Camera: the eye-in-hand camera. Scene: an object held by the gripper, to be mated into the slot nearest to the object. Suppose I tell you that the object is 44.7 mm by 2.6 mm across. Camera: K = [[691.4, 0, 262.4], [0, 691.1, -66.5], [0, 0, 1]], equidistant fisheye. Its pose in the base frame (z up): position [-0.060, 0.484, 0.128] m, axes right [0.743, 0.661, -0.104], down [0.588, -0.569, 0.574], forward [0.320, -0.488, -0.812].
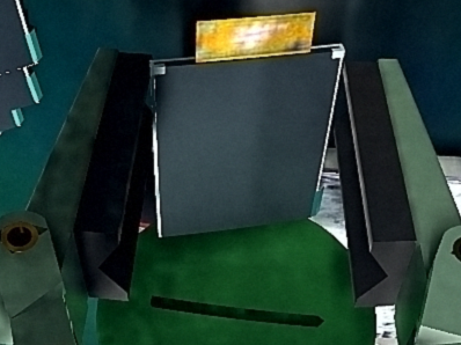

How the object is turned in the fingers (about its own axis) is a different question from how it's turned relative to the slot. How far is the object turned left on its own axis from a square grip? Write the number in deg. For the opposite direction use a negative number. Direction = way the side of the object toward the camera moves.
-13
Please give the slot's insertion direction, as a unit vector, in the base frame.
[0.63, -0.78, 0.00]
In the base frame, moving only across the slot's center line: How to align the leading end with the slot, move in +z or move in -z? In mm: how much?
23.5 mm +z
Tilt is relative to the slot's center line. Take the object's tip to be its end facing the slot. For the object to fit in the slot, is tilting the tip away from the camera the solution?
Yes
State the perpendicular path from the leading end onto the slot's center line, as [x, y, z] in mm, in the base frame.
[1.7, 1.4, 23.5]
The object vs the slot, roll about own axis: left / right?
Right
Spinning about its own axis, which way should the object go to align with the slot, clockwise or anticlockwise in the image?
It should go clockwise.
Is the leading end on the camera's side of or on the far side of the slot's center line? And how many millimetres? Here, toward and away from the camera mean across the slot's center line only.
23.6 mm to the far side
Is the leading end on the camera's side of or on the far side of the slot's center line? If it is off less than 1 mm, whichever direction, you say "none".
Far side
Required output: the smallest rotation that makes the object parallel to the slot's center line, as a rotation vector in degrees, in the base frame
[5, 4, 0]
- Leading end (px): [240, 226]
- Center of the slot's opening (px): [236, 313]
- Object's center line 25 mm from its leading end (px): [244, 166]
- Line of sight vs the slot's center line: 23°
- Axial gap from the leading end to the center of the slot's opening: 6.3 mm
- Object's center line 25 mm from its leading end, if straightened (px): [242, 175]
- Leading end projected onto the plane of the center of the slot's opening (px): [239, 237]
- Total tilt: 7°
